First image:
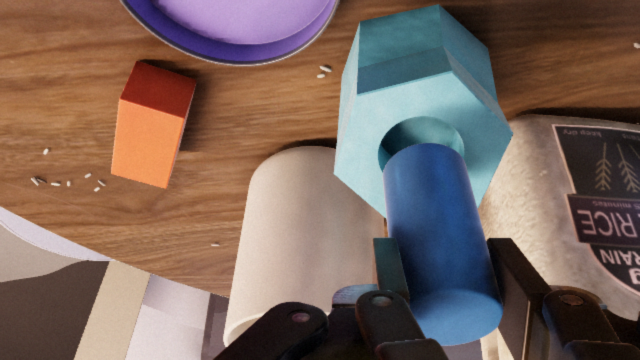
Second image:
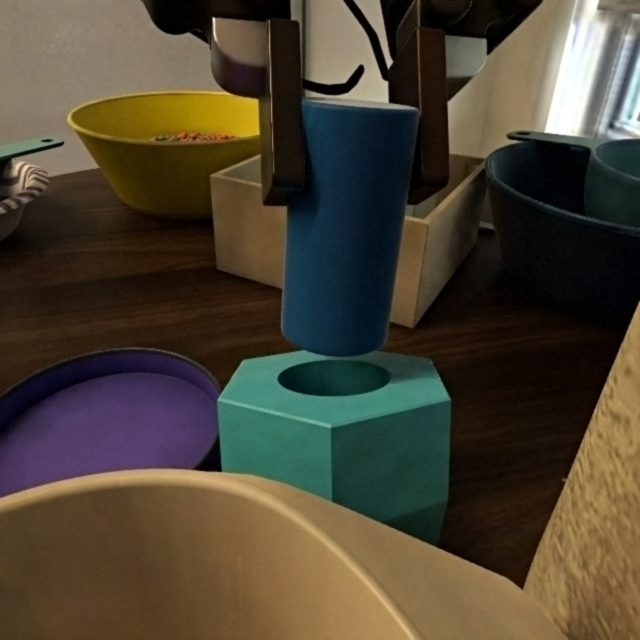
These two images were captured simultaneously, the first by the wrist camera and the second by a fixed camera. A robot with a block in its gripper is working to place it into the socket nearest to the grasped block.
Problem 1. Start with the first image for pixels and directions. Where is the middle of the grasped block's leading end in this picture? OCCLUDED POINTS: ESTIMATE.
[423, 173]

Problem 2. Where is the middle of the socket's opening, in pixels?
[420, 155]

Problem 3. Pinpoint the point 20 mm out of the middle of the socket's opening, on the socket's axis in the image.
[425, 183]

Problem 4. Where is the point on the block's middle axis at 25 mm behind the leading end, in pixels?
[433, 226]

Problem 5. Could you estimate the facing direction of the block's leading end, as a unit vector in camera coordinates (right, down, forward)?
[0.01, -0.70, 0.71]

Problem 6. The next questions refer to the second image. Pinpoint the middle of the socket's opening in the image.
[334, 376]

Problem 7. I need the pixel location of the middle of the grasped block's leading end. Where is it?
[333, 332]

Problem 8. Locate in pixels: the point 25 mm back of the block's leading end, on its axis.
[342, 245]

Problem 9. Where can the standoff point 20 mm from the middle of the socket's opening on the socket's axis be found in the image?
[333, 306]

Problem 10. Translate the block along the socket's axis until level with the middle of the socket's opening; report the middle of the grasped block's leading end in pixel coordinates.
[334, 376]

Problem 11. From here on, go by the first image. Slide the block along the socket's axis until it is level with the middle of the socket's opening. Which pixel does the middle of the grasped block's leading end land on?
[420, 155]

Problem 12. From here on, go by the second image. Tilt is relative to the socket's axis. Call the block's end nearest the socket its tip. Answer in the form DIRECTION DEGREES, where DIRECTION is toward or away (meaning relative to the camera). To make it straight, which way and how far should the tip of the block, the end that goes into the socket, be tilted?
toward 12

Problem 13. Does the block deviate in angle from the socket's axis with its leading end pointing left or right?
Left
